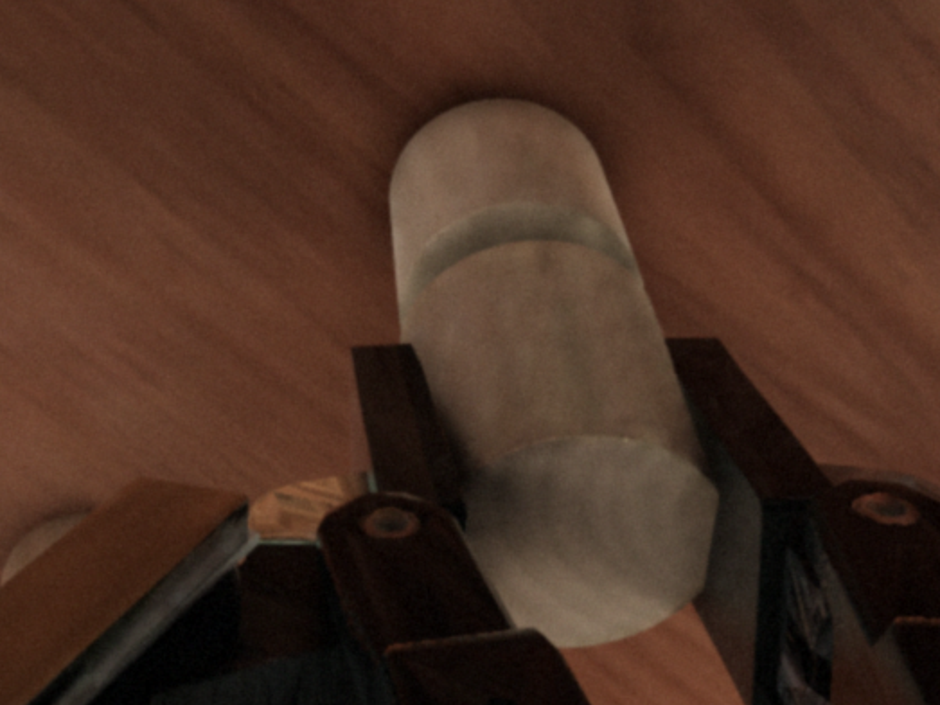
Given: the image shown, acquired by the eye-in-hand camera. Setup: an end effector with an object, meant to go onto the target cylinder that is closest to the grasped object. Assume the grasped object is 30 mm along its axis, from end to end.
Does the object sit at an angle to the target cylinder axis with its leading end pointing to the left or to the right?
Left
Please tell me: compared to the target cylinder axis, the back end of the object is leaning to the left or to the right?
Right
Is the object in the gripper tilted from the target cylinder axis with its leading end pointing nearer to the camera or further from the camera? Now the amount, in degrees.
6° nearer
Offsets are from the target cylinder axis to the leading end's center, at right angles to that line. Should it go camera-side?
No.
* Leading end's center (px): x=526, y=341
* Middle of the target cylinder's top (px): x=522, y=311
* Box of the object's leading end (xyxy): [399, 239, 654, 437]
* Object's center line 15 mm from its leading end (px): x=551, y=435
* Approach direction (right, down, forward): [0.04, -0.40, 0.91]
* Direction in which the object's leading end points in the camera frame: [-0.02, -0.49, 0.87]
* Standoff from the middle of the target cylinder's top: 8.6 mm
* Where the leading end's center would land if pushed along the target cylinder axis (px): x=517, y=300
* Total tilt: 7°
